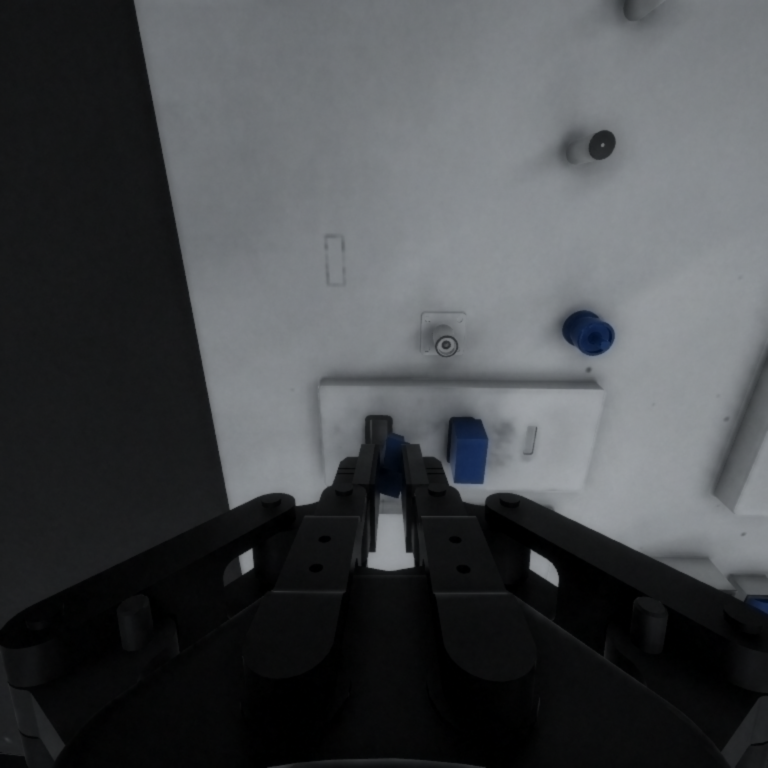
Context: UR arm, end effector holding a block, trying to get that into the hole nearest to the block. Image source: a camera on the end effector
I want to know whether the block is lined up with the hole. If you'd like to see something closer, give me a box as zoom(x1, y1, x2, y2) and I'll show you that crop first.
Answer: zoom(300, 380, 440, 520)
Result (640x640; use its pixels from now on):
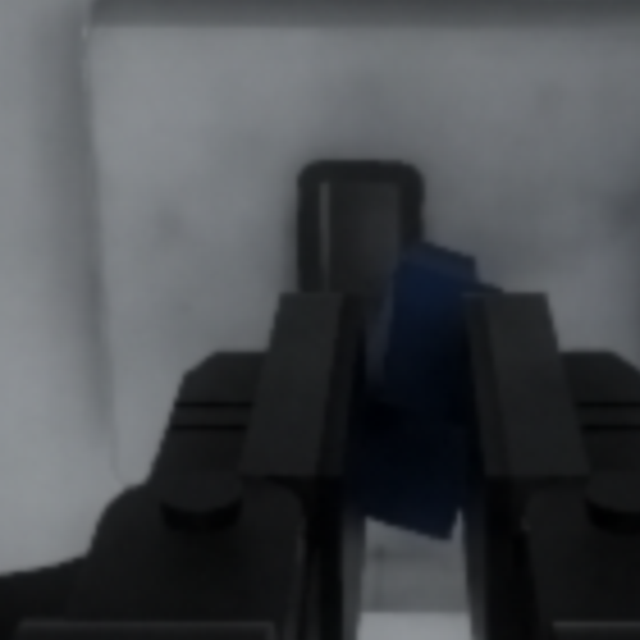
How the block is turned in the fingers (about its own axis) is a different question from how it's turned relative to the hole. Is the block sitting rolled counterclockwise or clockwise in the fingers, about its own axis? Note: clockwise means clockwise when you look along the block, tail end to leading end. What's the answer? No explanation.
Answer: clockwise
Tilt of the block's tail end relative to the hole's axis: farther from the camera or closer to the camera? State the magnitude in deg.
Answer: 10° closer
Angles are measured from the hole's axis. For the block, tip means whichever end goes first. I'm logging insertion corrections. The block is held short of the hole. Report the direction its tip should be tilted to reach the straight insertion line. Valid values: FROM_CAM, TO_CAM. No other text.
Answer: TO_CAM
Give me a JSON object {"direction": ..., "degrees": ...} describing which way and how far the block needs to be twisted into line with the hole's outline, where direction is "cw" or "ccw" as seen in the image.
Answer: {"direction": "ccw", "degrees": 17}
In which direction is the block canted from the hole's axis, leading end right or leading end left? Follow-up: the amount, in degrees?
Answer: 1° left
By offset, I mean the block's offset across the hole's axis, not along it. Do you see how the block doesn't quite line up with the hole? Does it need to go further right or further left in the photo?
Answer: It needs to go further left.
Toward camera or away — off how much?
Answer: 1.8 mm away from the camera.
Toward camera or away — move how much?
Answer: 1.8 mm toward the camera.
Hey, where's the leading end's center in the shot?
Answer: (412, 335)
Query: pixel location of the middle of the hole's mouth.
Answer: (360, 272)
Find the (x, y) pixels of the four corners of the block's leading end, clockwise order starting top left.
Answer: (408, 236), (476, 257), (416, 432), (350, 413)
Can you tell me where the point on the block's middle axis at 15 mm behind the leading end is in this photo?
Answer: (413, 406)
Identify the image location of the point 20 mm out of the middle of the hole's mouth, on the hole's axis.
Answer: (349, 396)
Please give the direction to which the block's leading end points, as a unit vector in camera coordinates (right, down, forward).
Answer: [0.01, -0.23, 0.97]
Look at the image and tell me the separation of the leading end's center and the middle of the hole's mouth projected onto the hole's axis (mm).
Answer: 7.4
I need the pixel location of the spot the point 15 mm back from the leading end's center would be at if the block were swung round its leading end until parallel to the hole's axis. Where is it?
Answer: (408, 435)
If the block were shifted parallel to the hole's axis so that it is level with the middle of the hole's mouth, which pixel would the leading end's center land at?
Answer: (414, 292)
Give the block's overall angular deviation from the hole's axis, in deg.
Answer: 10
